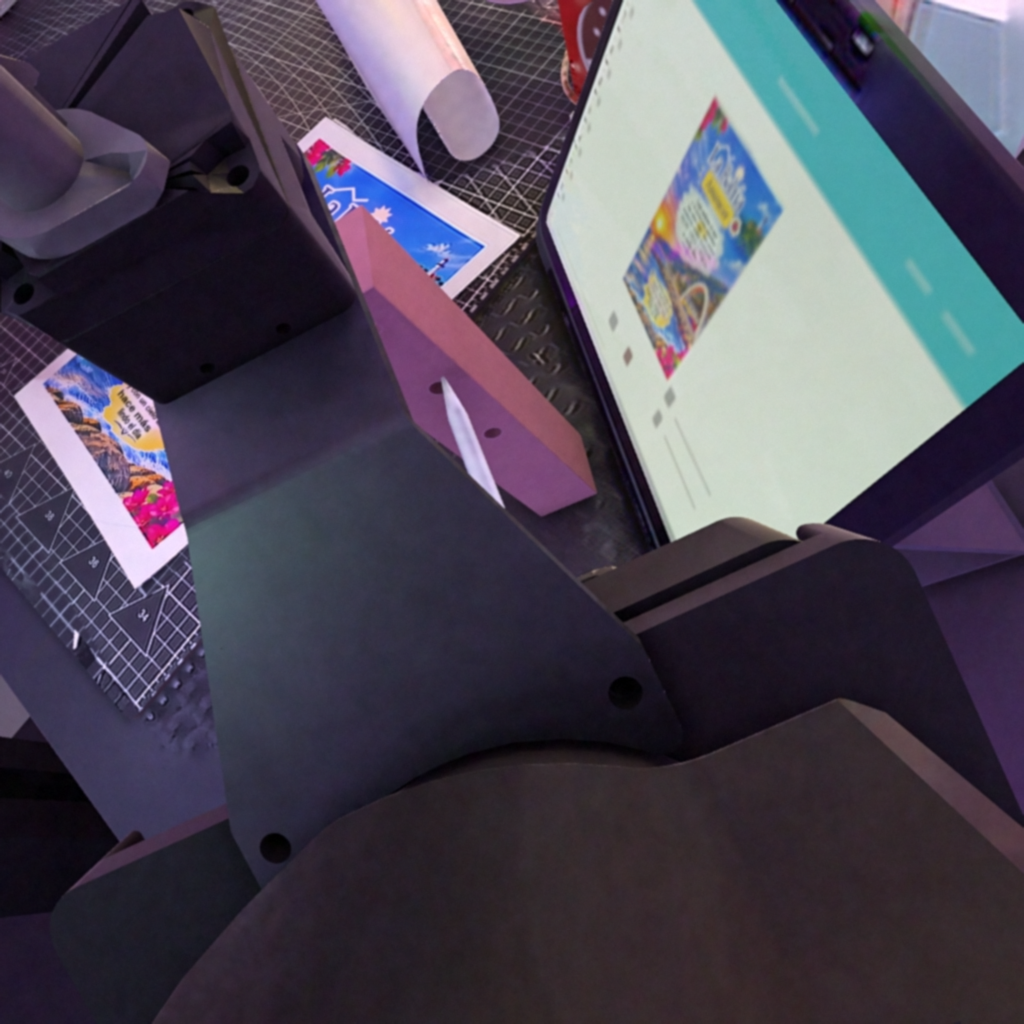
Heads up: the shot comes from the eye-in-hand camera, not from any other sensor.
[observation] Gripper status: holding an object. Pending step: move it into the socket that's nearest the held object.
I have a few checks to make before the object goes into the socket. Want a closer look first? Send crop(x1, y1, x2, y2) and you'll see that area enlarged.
crop(350, 310, 510, 470)
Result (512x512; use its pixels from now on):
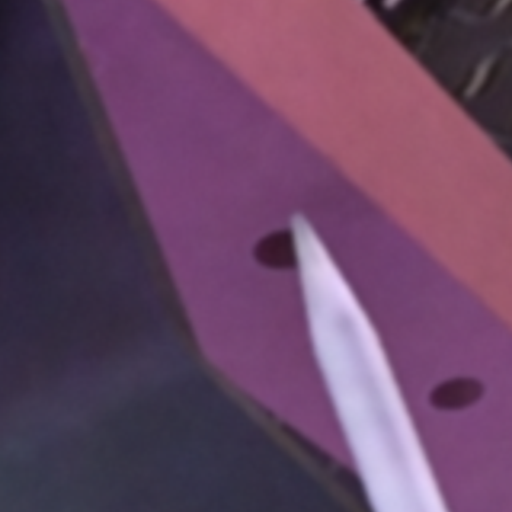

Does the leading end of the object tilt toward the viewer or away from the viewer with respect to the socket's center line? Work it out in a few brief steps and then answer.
If it were straight, the object would be seen about 52° from end-on
It's seen about 44° from end-on
Its rear end leans 52 - 44 = 8° toward the viewer, so its leading end points away from the viewer
Answer: Away

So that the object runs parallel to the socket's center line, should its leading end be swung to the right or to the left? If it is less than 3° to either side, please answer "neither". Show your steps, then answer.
Leading end at (296, 216)
30 mm back along its center line: (376, 421)
If it were straight, that would be at (341, 456)
The difference has a component of 40.1 px to the right
At about 10.22 px/mm, that's 40.1 / 10.22 = 3.9 mm
Its rear end leans asin(3.9 / 30) = 7° that way, so its leading end points to the left
Answer: Right

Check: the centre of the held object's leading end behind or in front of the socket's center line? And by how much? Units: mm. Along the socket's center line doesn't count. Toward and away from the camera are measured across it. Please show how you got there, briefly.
Leading end at (296, 216), socket at (285, 249)
Gap along the axis ≈ 3.1 mm
Pushed straight in, it lands at (292, 192)
Its miss has a component of 54.7 px toward the viewer
Scale that way ≈ 5.88 px/mm
Offset = 54.7 / 5.88 = 9.3 mm
Answer: In front, 9.3 mm

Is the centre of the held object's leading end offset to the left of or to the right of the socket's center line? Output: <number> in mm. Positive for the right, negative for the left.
+1.8

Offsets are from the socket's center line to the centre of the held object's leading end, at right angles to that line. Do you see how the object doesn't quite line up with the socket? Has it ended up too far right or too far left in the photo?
It's ended up too far right.

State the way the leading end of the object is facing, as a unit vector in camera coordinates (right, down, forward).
[-0.31, -0.77, 0.56]
